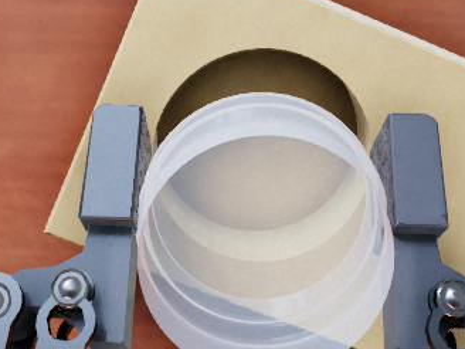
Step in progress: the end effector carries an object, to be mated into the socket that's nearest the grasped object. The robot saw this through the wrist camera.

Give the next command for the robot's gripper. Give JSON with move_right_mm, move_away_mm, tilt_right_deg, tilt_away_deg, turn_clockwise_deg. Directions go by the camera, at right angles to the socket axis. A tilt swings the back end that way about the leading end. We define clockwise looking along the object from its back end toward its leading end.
{"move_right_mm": 2.0, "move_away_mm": -3.1, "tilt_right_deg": 2, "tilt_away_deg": 0, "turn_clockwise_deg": 0}

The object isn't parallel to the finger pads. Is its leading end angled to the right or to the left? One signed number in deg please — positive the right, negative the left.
-0.6
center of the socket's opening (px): (262, 157)
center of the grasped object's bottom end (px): (259, 198)
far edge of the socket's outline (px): (284, 258)
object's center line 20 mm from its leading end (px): (265, 247)
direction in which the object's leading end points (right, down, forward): [-0.03, -0.17, 0.99]
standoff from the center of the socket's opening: 11.6 mm
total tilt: 1.7 degrees
